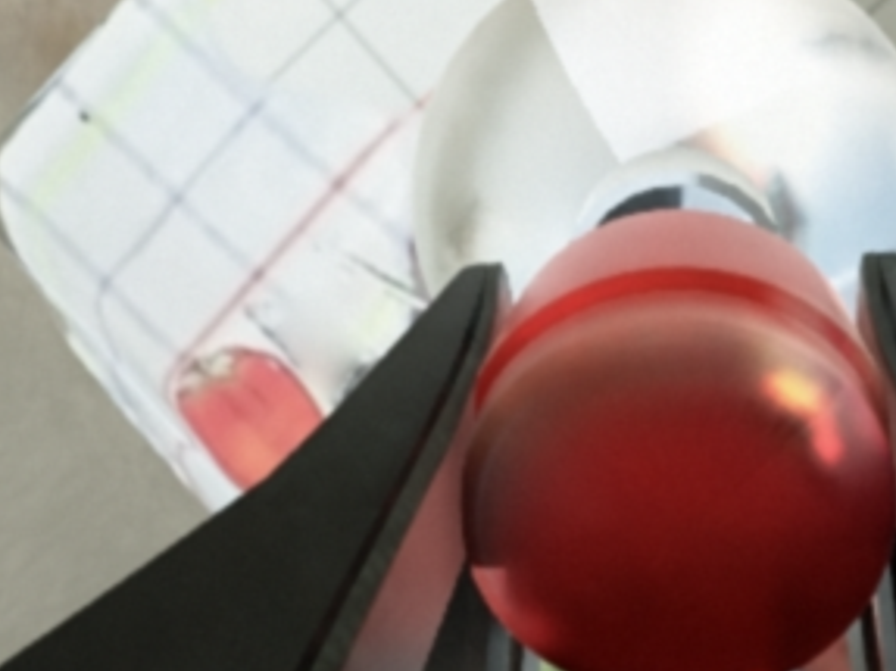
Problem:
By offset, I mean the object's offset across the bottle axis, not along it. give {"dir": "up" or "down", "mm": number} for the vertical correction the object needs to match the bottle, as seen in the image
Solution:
{"dir": "up", "mm": 2}

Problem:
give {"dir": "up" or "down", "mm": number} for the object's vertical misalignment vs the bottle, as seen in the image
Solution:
{"dir": "down", "mm": 2}

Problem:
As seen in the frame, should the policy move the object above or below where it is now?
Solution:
Above
